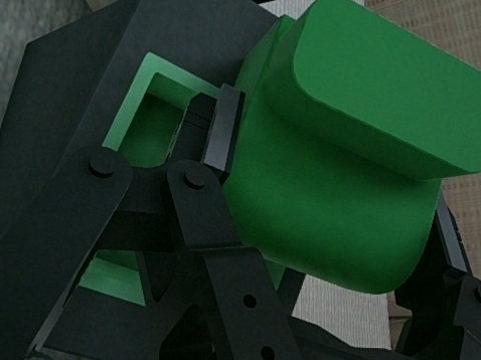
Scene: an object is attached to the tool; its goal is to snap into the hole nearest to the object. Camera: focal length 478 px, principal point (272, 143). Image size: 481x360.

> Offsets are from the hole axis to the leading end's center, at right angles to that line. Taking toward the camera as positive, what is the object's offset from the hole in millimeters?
-30.0 mm
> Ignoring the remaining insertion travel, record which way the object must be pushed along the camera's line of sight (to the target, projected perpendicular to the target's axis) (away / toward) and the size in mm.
Toward, 30.0 mm
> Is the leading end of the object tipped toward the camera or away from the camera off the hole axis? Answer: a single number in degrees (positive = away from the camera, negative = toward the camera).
5.4
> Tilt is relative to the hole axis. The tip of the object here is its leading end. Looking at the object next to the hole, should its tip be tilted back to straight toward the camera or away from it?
Its tip should be tilted back toward the camera.
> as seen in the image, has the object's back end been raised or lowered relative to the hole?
it's been raised.
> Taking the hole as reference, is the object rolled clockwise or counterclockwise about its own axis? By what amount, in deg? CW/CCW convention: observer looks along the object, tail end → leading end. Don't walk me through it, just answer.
Counterclockwise, 1.0°
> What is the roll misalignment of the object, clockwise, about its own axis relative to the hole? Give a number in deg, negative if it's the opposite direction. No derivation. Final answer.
-1.0
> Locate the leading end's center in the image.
(297, 172)
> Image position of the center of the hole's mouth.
(204, 201)
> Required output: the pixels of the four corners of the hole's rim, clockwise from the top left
(154, 70), (316, 153), (251, 324), (63, 262)
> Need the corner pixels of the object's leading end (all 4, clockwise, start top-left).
(245, 55), (394, 127), (349, 290), (178, 227)
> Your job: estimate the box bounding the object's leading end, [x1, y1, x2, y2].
[178, 55, 394, 290]
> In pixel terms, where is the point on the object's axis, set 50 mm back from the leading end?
(373, 150)
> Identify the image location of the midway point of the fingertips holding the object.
(320, 157)
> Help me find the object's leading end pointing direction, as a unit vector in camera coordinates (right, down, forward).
[-0.33, 0.17, 0.93]
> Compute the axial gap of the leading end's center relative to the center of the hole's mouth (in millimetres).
7.1 mm
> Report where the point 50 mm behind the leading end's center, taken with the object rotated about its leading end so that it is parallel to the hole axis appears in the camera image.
(388, 172)
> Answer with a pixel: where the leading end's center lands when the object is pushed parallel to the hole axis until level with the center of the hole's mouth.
(287, 172)
